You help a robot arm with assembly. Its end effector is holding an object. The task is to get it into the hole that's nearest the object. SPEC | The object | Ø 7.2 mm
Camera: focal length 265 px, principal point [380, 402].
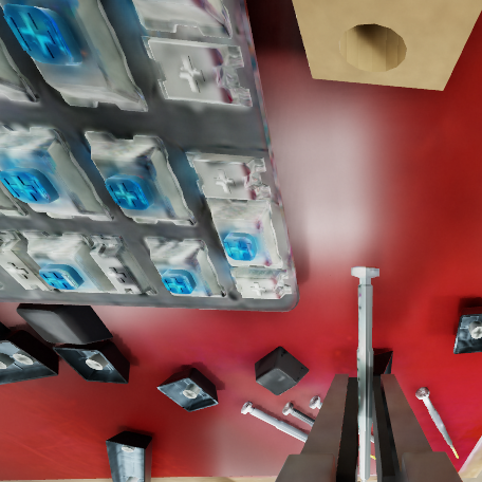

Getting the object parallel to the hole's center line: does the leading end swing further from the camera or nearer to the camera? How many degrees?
Nearer, 3 degrees
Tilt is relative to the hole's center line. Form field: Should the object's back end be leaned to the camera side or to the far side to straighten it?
The back end should be leaned 3° to the far side.
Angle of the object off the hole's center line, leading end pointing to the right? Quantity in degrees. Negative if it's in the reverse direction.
0
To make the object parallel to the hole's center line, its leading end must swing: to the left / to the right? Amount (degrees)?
0 degrees
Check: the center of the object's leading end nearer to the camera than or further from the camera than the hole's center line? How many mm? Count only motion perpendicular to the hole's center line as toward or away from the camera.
Further, 8.9 mm
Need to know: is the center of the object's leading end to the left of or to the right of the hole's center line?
Left
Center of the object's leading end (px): [365, 266]
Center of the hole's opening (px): [373, 50]
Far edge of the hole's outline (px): [372, 72]
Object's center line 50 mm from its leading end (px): [362, 436]
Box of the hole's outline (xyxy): [339, 23, 406, 72]
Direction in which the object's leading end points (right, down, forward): [0.04, -0.90, -0.42]
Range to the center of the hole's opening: 7.2 cm
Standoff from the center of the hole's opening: 31.7 mm
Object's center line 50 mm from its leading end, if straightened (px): [363, 433]
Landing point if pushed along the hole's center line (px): [367, 82]
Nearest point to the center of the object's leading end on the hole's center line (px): [369, 267]
